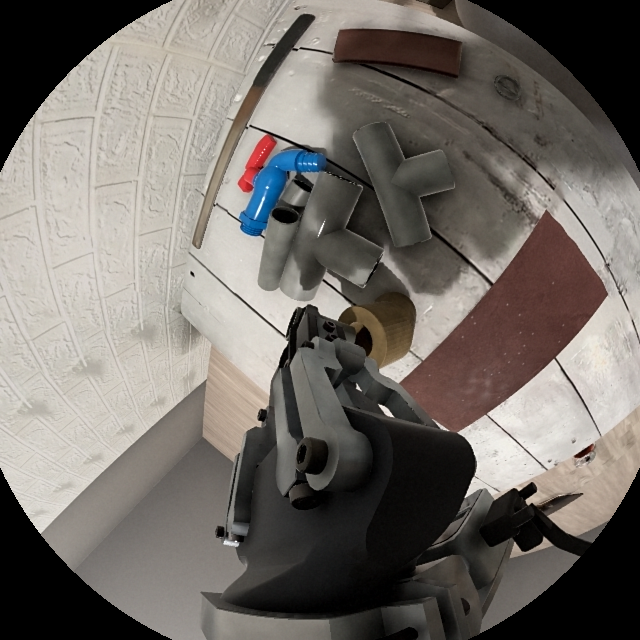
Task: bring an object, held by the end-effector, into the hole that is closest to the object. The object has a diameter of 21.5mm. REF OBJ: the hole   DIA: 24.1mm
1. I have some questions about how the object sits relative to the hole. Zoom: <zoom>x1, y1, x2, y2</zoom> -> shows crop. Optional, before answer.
<zoom>260, 270, 410, 420</zoom>
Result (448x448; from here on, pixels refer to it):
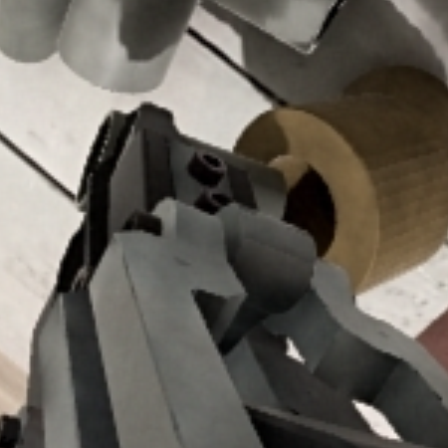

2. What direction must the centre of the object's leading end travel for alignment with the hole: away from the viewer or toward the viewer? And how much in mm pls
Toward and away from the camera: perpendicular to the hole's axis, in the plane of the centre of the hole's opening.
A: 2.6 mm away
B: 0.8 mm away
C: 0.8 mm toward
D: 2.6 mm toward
D

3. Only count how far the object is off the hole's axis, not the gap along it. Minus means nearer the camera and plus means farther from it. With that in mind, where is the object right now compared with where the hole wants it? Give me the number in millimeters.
+2.6 mm

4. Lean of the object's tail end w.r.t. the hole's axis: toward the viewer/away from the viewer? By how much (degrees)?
Away, 17°

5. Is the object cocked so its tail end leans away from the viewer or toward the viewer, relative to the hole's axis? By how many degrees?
Away, 17°
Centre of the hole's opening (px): (293, 211)
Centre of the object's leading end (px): (262, 217)
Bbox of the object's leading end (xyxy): [239, 169, 287, 265]
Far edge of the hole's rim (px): (257, 222)
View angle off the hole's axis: 45°
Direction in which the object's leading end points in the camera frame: [0.92, 0.33, 0.23]
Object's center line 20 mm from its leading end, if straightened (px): (189, 238)
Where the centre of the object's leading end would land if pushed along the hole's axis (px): (284, 210)
